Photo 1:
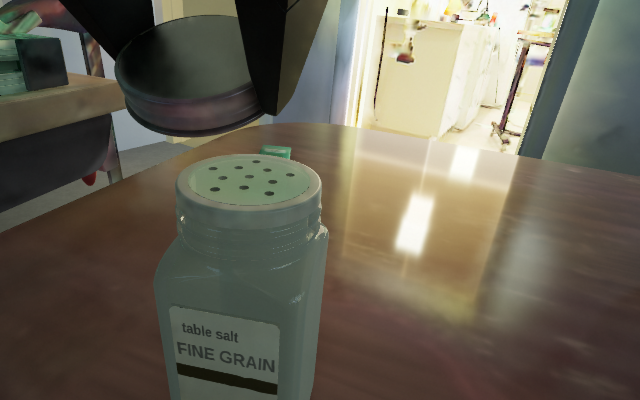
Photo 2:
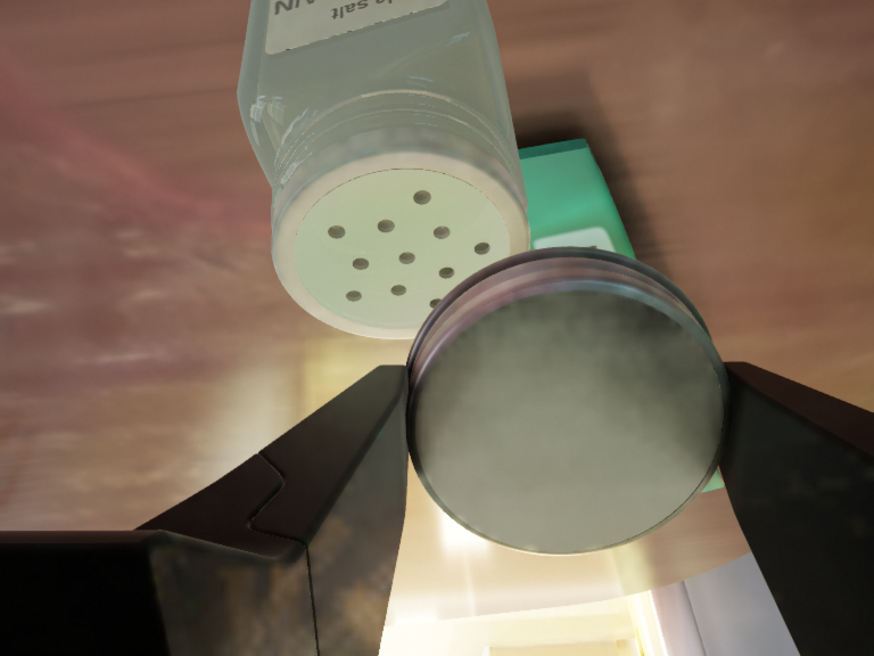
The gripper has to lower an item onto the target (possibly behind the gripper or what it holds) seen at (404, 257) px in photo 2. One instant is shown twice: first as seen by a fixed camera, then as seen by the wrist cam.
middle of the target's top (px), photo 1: (250, 177)
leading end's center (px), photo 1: (207, 85)
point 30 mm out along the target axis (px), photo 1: (249, 61)
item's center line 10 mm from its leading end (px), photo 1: (198, 54)
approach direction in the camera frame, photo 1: [-0.08, 0.89, 0.44]
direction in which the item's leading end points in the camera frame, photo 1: [0.00, 0.61, 0.79]
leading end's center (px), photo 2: (558, 392)
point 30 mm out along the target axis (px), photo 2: (419, 424)
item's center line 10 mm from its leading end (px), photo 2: (566, 429)
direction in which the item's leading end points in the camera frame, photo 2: [0.03, -0.41, 0.91]
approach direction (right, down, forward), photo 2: [-0.09, -0.76, 0.65]
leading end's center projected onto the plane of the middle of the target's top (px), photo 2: (534, 291)
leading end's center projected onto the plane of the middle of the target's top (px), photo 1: (210, 152)
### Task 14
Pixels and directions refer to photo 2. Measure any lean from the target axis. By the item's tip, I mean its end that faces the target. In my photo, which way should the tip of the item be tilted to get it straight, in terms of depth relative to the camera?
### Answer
Toward the camera
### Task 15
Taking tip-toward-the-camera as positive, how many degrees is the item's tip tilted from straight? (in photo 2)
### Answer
-26 degrees
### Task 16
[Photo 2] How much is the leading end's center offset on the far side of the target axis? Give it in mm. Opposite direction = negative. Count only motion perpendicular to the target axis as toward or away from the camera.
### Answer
12.4
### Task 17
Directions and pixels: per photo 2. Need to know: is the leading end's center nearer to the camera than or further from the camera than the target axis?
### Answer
further
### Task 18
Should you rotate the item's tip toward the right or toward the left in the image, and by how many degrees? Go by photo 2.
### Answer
Toward the left, 3°
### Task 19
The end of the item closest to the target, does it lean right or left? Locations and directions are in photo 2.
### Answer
It leans right.
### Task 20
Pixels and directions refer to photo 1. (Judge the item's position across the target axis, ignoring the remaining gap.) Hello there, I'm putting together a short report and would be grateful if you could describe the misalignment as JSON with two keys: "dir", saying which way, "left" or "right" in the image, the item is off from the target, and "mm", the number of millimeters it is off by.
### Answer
{"dir": "left", "mm": 10.9}
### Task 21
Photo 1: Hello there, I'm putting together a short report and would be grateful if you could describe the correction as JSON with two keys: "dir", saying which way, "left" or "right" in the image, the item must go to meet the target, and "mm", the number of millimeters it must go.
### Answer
{"dir": "right", "mm": 10.9}
